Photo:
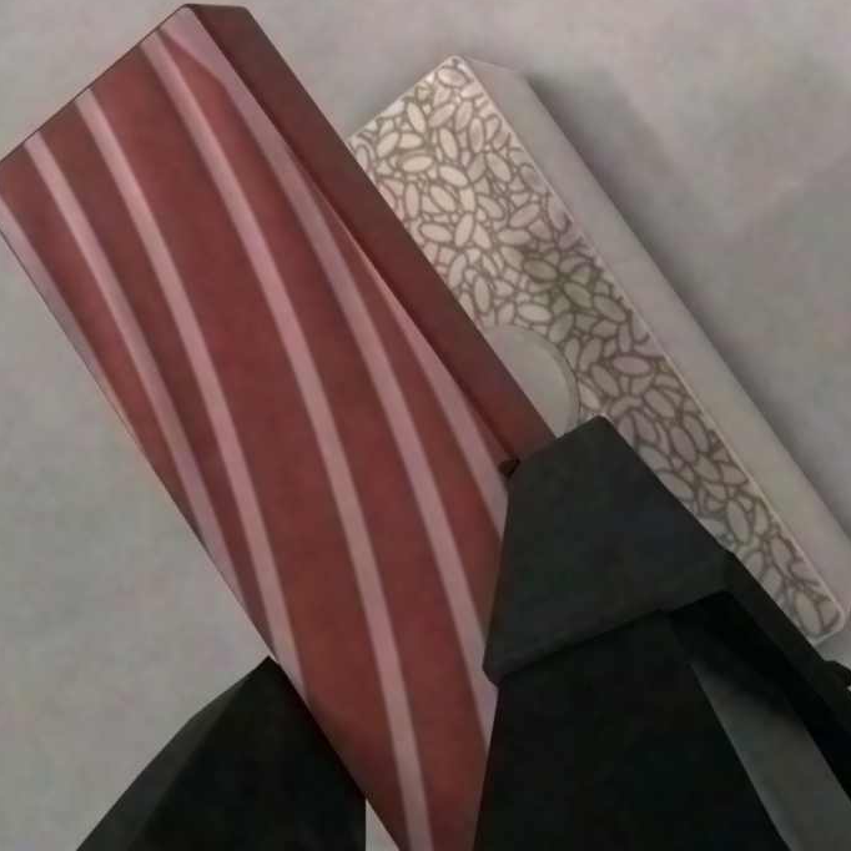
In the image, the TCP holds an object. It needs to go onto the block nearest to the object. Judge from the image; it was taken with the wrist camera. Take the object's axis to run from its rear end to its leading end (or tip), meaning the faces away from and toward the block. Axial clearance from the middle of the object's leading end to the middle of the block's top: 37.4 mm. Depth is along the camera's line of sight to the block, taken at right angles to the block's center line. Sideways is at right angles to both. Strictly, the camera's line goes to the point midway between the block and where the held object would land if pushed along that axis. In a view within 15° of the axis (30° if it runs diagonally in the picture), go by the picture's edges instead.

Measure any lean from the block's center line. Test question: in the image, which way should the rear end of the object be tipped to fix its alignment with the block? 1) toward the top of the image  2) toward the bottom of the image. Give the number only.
1

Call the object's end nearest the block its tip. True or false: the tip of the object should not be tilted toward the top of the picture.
True

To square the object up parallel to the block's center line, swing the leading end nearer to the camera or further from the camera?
nearer

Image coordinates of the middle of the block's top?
(505, 400)

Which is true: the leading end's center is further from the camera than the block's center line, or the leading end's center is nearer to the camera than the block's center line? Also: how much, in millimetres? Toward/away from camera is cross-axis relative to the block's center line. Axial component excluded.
5 mm nearer

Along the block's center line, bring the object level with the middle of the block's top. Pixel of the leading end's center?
(552, 399)

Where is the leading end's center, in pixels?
(402, 469)

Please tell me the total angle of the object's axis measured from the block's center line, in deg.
9
